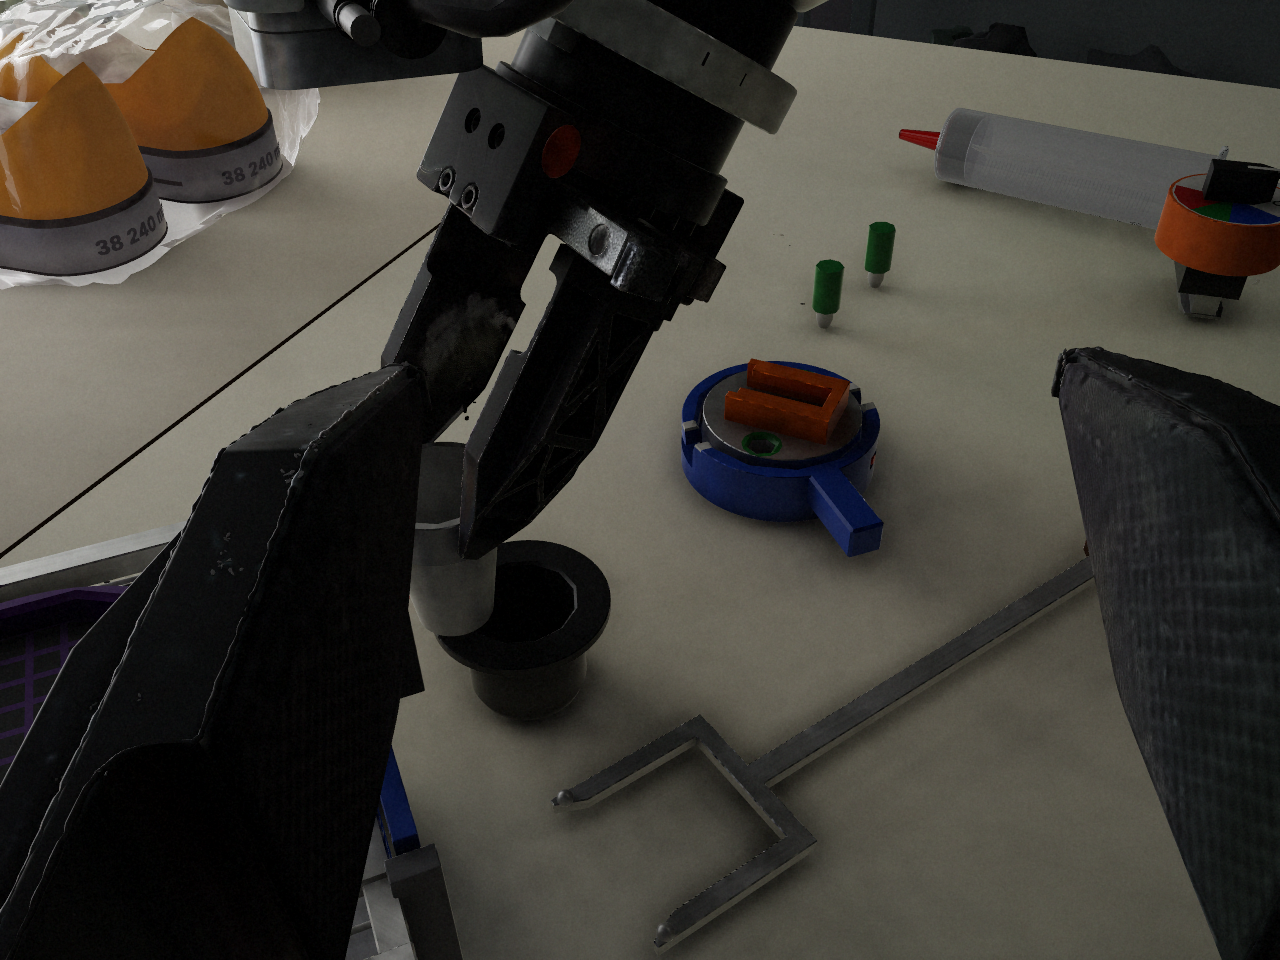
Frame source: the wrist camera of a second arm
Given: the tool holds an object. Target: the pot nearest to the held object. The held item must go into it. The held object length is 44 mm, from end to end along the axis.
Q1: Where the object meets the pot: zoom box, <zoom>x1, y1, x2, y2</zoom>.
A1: <zoom>310, 330, 710, 730</zoom>
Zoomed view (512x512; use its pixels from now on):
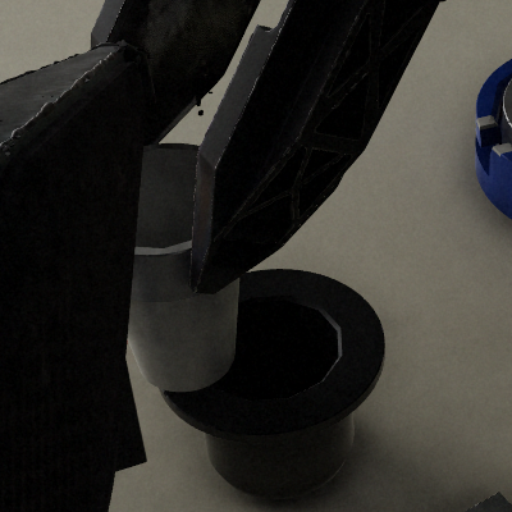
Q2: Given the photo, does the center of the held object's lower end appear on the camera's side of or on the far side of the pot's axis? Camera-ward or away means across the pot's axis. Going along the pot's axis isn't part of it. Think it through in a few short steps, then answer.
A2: Bottom at (186, 356), pot at (269, 346)
Gap along the axis ≈ 7.0 mm
Pushed straight in, it lands at (190, 380)
Its miss has a component of 21.1 px towards the camera
Scale that way ≈ 3.35 px/mm
Offset = 21.1 / 3.35 = 6.3 mm
Final answer: Camera's side
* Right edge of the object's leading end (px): (235, 349)
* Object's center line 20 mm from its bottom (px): (175, 287)
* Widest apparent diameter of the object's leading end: 99 px
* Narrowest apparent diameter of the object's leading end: 70 px
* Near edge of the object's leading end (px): (190, 392)
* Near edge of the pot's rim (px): (278, 397)
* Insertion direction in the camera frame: [0.02, 0.77, 0.64]
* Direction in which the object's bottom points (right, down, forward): [0.00, 0.76, 0.65]
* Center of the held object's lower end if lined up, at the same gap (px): (266, 322)
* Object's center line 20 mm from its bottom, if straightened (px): (174, 286)
